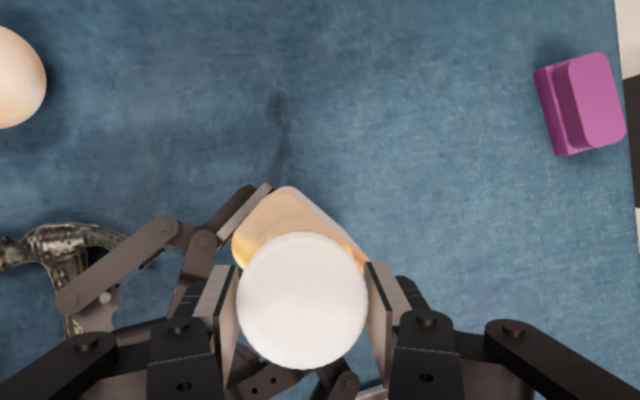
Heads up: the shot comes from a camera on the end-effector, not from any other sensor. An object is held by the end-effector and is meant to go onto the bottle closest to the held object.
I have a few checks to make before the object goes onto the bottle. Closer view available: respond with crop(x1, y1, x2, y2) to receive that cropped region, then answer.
crop(190, 190, 390, 390)
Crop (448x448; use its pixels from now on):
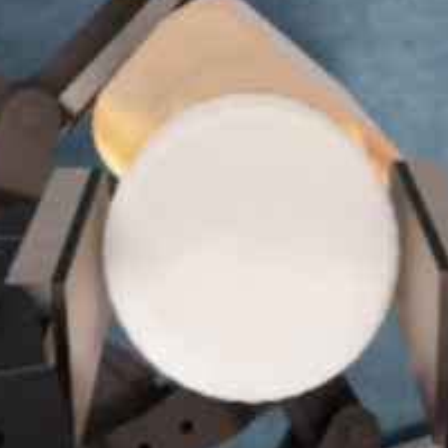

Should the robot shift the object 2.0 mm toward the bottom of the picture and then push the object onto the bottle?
Not yet. That move goes the wrong way. Shift the object 2.0 mm toward the top of the picture. Then push it straight on.
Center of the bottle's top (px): (254, 191)
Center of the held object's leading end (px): (251, 231)
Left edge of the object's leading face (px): (112, 232)
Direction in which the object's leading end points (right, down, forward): [-0.04, -0.02, 1.00]

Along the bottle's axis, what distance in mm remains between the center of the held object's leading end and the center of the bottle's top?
Unclear when looking along the axis: roughly 5 to 24 mm. A side view would help.
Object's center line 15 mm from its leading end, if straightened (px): (252, 257)
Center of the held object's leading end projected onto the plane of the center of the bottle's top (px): (250, 203)
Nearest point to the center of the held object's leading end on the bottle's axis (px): (255, 218)
